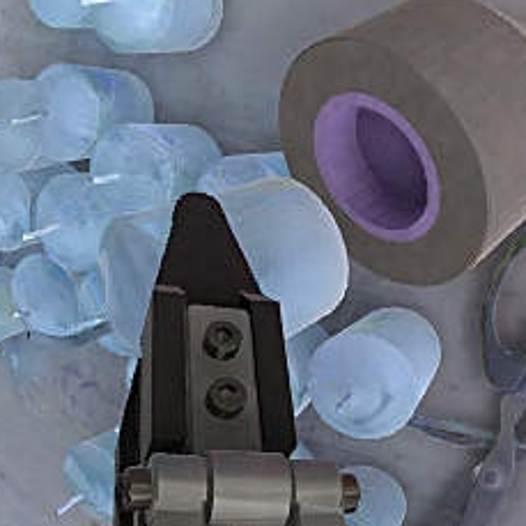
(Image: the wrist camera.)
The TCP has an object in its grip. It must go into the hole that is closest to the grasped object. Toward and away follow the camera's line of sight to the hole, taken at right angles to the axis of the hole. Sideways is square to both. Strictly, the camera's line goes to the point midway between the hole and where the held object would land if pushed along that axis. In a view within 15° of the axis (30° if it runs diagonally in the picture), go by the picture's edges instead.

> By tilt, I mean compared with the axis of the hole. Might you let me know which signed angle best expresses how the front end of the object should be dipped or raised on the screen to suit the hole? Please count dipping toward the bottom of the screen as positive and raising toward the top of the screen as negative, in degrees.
-7.8°
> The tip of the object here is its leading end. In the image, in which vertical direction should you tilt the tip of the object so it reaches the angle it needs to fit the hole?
Up
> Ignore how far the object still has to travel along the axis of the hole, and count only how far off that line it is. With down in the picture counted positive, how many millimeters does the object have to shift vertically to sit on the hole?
-6 mm
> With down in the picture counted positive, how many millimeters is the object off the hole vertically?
6 mm
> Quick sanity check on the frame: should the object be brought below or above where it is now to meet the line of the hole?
Above
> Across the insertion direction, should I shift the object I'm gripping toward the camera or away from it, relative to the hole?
I should shift it away from the camera.
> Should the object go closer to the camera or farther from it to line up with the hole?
Farther
